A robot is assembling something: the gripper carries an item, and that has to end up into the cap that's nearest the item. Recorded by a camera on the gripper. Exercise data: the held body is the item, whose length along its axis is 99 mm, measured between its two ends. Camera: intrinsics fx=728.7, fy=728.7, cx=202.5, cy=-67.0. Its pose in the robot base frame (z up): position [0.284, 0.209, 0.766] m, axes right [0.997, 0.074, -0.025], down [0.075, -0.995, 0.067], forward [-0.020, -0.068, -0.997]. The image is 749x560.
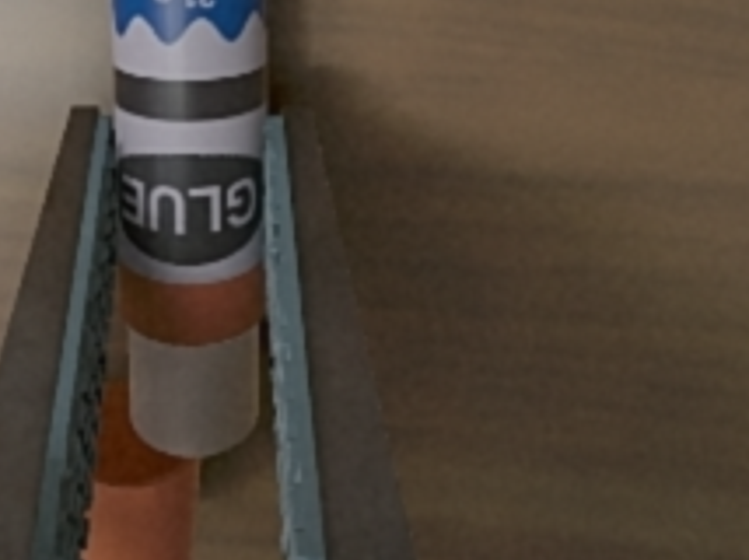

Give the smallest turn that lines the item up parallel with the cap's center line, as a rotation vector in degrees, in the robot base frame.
[-1, 0, -5]

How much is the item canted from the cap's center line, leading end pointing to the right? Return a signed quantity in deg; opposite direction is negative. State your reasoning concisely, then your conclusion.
Leading end at (194, 407)
50 mm back along its center line: (191, 134)
If it were straight, that would be at (215, 134)
The difference has a component of 24.1 px to the left
At about 5.75 px/mm, that's 24.1 / 5.75 = 4.2 mm
Its tail end leans asin(4.2 / 50) = 5° that way, so its leading end points to the right
Answer: +5

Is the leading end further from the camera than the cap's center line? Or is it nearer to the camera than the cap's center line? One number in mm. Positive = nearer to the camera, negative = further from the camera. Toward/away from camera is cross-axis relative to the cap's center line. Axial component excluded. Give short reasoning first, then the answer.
Leading end at (194, 407), cap at (131, 428)
Gap along the axis ≈ 6.0 mm
Pushed straight in, it lands at (191, 439)
Its miss has a component of 6.4 px nearer to the camera
Scale that way ≈ 4.19 px/mm
Offset = 6.4 / 4.19 = 1.5 mm
Answer: +1.5

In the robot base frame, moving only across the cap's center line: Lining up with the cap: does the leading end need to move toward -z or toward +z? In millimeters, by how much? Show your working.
Move to the right ≈ -11.1 mm, along [1.00, 0.00, -0.03]
Move further from the camera ≈ 1.5 mm, along [-0.03, 0.00, -1.00]
z: -11.1 × -0.03 + 1.5 × -1.0 = -1.2 mm
Answer: -z, 1.2 mm

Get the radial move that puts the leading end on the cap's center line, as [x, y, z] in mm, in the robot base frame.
[-11.1, 0.0, -1.2]

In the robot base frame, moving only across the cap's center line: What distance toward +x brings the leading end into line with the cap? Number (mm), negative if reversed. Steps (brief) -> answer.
Move to the right ≈ -11.1 mm, along [1.00, 0.00, -0.03]
Move further from the camera ≈ 1.5 mm, along [-0.03, 0.00, -1.00]
x: -11.1 × 1.0 + 1.5 × -0.03 = -11.1 mm
Answer: -11.1
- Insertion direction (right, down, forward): [-0.07, 0.99, 0.07]
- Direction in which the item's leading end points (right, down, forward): [0.01, 1.00, 0.08]
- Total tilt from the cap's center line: 5°
